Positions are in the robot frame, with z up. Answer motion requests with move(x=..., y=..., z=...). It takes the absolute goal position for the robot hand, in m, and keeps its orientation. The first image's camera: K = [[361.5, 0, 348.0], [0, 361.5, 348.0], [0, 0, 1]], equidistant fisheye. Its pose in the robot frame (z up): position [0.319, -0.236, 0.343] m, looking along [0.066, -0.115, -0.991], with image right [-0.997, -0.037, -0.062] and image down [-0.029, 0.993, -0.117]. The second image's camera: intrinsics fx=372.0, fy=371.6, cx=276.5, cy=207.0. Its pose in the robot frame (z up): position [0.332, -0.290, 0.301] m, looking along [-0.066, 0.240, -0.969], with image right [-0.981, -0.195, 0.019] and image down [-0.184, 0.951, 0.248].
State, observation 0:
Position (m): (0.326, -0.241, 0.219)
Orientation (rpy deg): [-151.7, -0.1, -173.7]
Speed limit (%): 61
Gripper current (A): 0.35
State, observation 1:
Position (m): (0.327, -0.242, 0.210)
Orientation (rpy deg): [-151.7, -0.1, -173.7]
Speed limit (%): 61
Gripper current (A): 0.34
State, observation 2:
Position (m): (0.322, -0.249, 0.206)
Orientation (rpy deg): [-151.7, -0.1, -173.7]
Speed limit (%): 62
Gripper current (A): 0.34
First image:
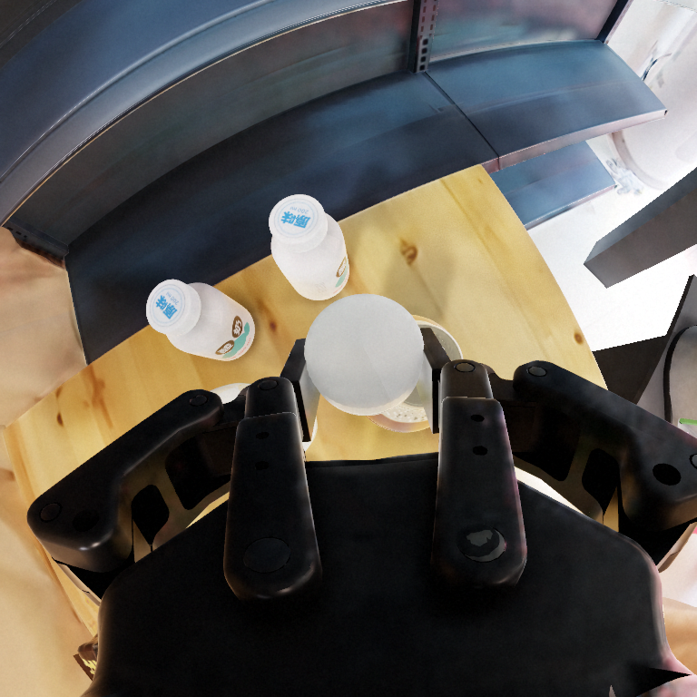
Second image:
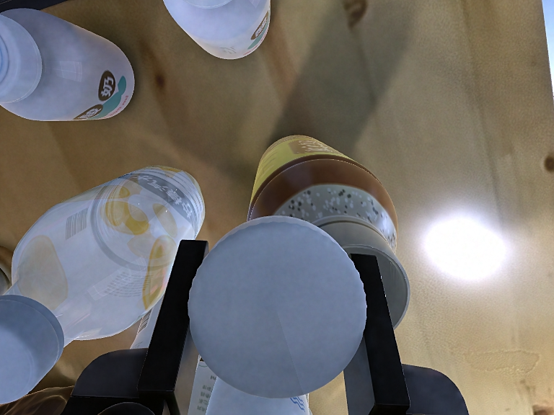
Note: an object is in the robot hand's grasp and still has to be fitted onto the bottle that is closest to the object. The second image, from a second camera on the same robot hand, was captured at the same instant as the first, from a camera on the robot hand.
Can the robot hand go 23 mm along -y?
move(x=0.322, y=-0.272, z=0.206)
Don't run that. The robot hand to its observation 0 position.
move(x=0.326, y=-0.241, z=0.219)
